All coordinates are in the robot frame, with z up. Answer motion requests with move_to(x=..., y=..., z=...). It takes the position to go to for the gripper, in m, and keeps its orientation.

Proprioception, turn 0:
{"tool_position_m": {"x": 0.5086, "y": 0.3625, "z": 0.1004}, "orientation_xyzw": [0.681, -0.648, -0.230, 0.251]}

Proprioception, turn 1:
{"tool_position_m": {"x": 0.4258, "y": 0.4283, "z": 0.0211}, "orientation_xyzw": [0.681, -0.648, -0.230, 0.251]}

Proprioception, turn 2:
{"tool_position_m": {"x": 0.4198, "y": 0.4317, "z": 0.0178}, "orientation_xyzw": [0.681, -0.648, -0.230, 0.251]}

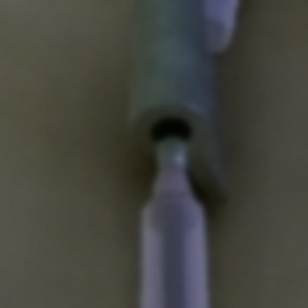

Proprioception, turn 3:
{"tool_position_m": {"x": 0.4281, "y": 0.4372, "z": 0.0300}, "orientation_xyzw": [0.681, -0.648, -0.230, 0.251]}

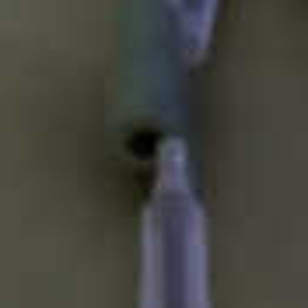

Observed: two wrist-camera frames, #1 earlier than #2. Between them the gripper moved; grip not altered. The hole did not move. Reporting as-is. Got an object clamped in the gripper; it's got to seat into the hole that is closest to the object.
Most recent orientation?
[0.681, -0.648, -0.230, 0.251]
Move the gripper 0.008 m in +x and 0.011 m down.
move_to(x=0.4361, y=0.4372, z=0.0190)
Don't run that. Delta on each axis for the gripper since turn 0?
{"x": -0.0805, "y": 0.0747, "z": -0.0704}
